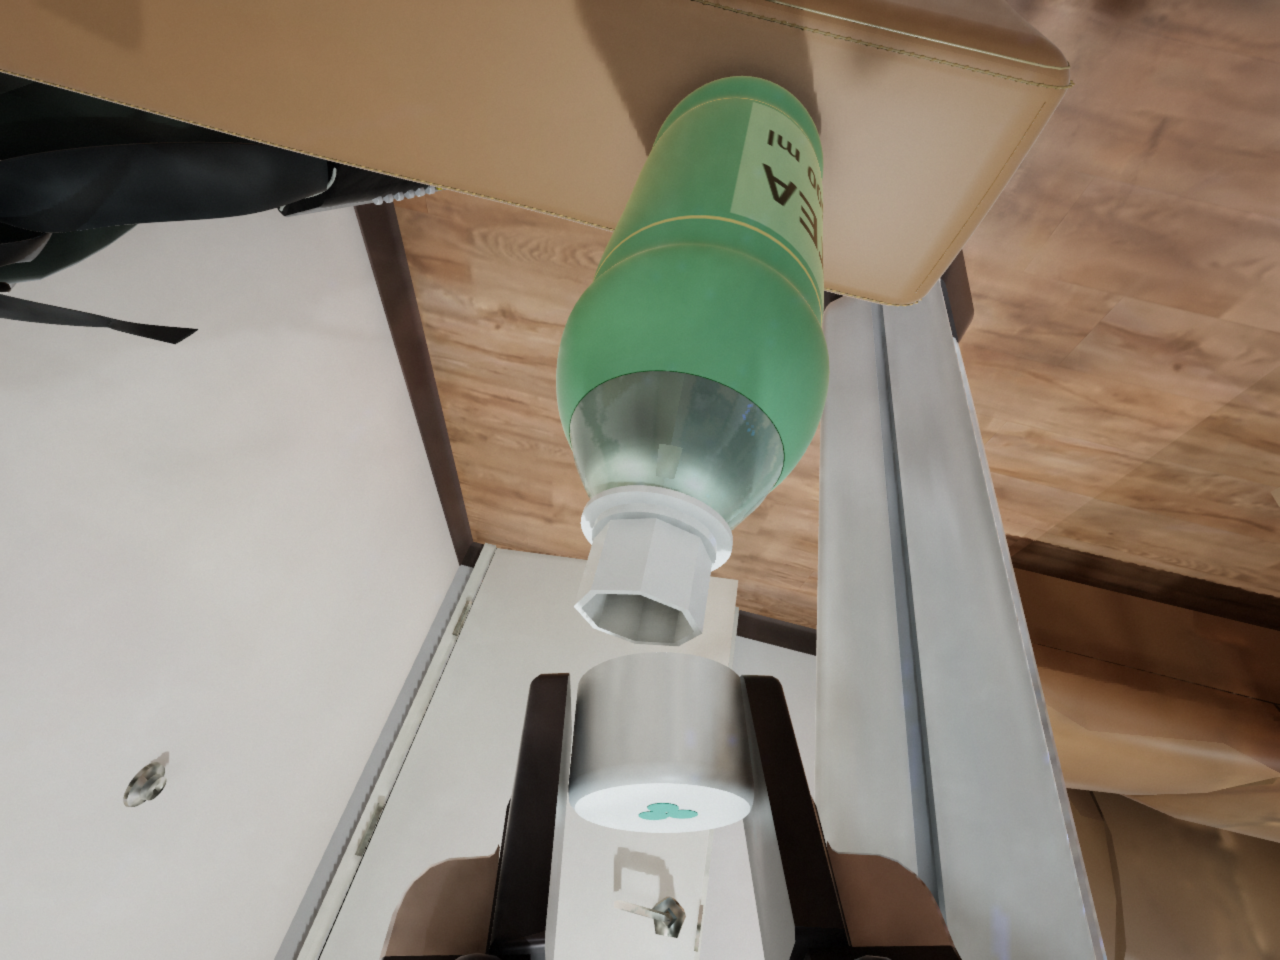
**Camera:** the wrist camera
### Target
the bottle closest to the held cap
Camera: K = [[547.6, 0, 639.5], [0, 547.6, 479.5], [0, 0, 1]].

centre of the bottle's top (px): (637, 620)
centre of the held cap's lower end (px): (660, 692)
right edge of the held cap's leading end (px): (741, 696)
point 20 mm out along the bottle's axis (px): (611, 731)
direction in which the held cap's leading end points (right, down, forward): [0.01, -0.71, 0.71]
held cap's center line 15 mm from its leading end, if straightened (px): (643, 783)
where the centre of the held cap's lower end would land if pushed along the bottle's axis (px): (670, 636)
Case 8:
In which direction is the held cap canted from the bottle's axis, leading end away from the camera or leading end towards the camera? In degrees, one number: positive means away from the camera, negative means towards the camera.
8
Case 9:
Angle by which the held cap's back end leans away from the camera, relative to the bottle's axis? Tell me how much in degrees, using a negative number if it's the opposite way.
-8
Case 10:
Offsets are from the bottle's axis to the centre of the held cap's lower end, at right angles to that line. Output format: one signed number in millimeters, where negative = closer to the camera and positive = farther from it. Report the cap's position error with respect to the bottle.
4
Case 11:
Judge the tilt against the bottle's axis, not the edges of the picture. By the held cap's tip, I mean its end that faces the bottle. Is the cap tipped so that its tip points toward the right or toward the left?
Its tip points toward the left.
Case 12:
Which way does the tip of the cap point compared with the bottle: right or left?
Left
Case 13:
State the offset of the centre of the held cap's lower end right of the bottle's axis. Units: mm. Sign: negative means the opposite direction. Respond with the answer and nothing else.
7
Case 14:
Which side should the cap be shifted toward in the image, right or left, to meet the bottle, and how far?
Left, 7 mm
